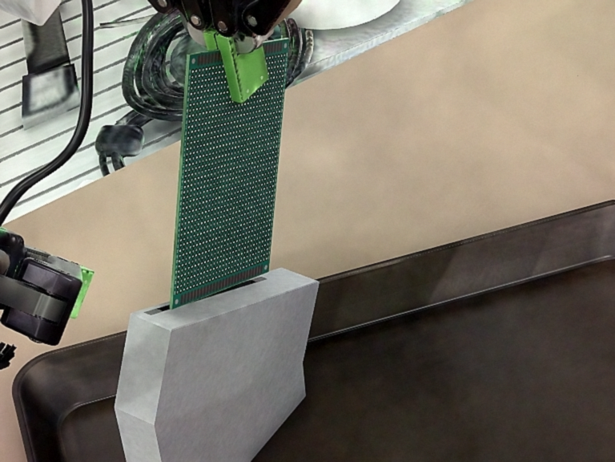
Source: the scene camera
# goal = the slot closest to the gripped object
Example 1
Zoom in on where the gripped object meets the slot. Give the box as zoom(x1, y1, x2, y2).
zoom(100, 80, 400, 380)
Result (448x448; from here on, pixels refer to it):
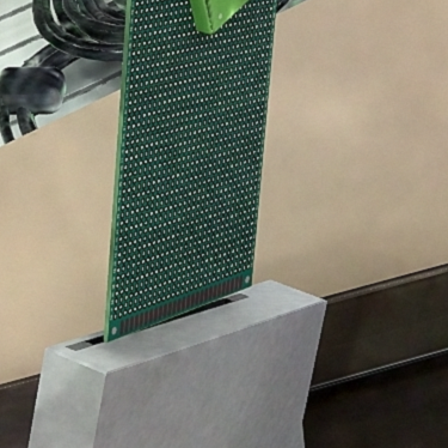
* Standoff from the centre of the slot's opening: 5.0 mm
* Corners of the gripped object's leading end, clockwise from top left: [103, 341], [247, 285], [251, 286], [107, 343]
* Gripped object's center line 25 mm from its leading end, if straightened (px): [194, 240]
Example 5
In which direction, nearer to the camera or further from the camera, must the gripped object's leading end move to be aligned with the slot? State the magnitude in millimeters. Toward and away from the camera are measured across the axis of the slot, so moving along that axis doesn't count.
Further, 4.1 mm
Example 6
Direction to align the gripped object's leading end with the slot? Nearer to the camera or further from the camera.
Further
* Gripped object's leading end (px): [180, 312]
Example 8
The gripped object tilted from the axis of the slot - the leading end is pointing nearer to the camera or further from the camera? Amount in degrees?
Further, 1 degree
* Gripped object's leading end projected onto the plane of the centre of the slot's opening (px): [178, 327]
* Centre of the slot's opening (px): [162, 320]
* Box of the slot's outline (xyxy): [84, 298, 234, 344]
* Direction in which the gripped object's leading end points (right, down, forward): [-0.09, 0.95, 0.29]
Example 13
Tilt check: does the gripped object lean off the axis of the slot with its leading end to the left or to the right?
Right
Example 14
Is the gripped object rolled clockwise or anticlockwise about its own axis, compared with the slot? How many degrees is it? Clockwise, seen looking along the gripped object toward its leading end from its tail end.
Clockwise, 2 degrees
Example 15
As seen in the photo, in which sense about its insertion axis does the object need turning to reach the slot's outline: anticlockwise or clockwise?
anticlockwise
